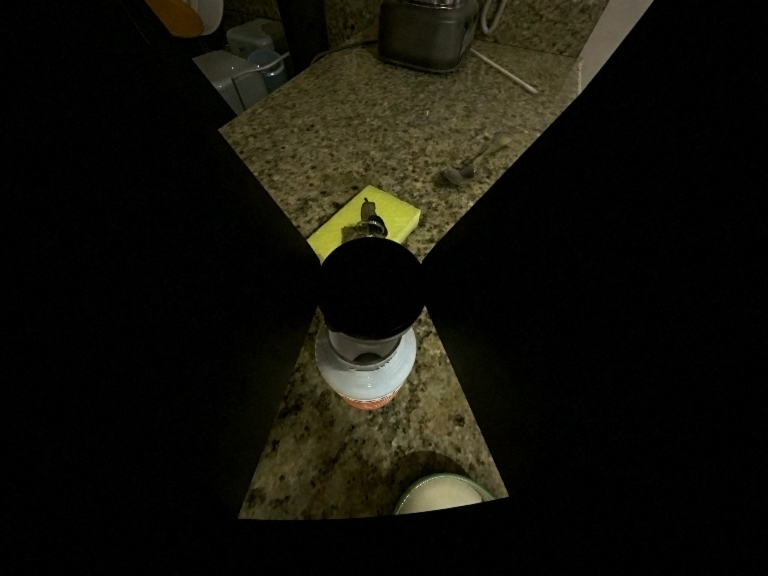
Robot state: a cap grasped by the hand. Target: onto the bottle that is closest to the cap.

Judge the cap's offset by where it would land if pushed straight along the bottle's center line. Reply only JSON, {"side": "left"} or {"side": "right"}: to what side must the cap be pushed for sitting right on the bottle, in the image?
{"side": "left"}
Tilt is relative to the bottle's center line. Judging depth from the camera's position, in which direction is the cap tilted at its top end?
Toward the camera's position
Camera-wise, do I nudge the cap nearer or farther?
nearer
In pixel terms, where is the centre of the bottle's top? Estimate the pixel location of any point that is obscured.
(364, 326)
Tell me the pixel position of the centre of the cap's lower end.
(372, 296)
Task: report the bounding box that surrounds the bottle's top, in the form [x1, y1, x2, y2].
[325, 292, 402, 366]
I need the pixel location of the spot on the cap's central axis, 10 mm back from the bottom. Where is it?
(372, 286)
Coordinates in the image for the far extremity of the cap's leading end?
(369, 253)
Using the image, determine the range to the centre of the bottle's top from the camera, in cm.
10.1 cm
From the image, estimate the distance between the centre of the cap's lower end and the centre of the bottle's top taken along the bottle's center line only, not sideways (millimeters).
6.7
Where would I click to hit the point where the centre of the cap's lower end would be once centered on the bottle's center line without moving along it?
(364, 320)
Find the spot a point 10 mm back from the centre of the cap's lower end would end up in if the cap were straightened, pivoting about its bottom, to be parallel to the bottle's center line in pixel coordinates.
(371, 283)
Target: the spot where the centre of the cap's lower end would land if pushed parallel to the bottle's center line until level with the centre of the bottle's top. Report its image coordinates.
(372, 303)
